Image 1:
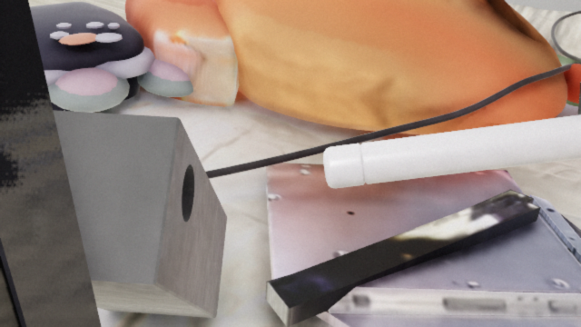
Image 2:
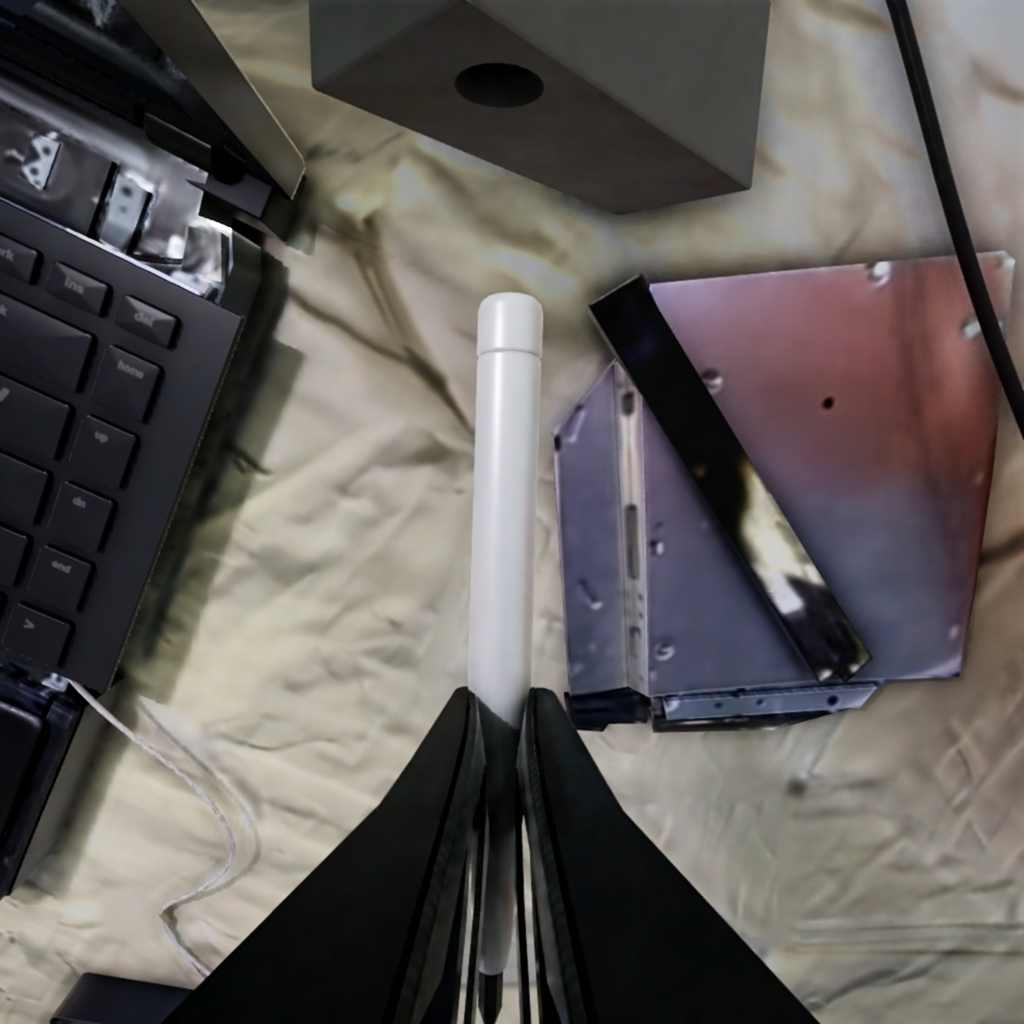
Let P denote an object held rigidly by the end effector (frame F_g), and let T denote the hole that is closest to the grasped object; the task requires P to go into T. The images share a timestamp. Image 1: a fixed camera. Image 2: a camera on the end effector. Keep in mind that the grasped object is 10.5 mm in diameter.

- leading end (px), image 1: [325, 168]
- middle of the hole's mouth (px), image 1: [188, 193]
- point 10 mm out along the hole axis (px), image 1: [227, 195]
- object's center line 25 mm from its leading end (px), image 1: [425, 156]
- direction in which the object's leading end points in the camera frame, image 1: [-0.98, 0.12, 0.13]
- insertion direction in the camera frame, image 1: [-1.00, -0.06, 0.03]
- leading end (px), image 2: [511, 300]
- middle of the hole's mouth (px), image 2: [499, 87]
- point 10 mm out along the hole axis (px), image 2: [497, 154]
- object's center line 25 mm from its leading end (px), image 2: [506, 453]
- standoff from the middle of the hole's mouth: 34 mm
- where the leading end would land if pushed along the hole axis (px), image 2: [517, 61]
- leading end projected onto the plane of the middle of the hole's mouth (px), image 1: [189, 160]
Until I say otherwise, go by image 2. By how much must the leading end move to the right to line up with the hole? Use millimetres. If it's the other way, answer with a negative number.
-3
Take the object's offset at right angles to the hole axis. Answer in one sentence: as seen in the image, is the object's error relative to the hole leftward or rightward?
Its error is rightward.
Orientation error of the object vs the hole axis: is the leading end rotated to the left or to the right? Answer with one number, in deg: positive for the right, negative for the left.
0.3
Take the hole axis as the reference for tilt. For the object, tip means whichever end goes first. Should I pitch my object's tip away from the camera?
No.
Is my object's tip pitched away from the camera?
Yes.
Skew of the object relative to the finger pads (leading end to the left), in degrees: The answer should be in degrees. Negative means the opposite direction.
-1.5
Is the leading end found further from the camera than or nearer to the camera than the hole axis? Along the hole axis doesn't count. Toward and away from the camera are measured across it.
nearer
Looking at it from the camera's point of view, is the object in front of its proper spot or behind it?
front
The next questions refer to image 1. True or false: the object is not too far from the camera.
True
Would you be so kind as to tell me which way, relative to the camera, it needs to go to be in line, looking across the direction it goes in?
Away from the camera
